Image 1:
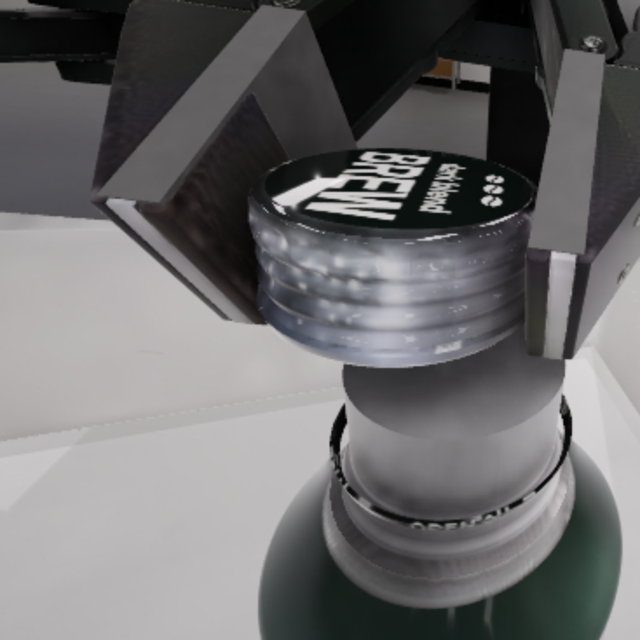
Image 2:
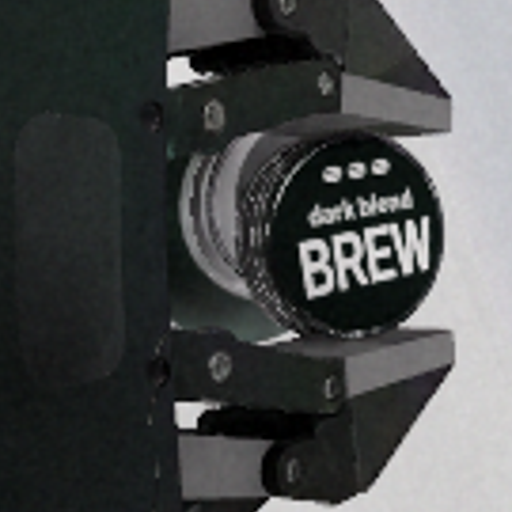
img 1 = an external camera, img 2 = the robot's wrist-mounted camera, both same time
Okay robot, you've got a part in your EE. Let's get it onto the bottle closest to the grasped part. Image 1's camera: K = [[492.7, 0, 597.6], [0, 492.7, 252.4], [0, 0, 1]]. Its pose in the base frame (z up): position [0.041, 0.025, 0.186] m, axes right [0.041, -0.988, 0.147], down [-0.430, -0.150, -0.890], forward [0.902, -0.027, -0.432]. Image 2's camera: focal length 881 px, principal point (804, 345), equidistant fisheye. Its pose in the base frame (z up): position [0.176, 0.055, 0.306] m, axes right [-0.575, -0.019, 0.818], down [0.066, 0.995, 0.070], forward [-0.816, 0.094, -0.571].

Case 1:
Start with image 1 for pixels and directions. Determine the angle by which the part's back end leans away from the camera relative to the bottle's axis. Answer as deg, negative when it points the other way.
1

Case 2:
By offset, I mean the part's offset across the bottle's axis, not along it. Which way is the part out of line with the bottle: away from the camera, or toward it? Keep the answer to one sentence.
It is out of line away from the camera.

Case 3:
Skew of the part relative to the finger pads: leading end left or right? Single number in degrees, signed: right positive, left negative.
0

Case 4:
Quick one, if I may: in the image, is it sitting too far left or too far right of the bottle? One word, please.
left
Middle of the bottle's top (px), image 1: (460, 357)
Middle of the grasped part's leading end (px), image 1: (412, 293)
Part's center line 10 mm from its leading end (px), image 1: (411, 233)
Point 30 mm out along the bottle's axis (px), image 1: (467, 176)
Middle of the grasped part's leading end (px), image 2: (323, 236)
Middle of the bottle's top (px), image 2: (311, 197)
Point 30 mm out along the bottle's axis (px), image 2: (376, 186)
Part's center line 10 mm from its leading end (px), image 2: (343, 235)
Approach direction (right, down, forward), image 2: [-0.82, -0.07, 0.57]
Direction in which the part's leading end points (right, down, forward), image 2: [-0.81, -0.08, 0.58]
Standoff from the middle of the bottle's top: 9.7 mm
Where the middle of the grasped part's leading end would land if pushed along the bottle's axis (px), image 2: (304, 237)
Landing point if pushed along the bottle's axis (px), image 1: (413, 344)
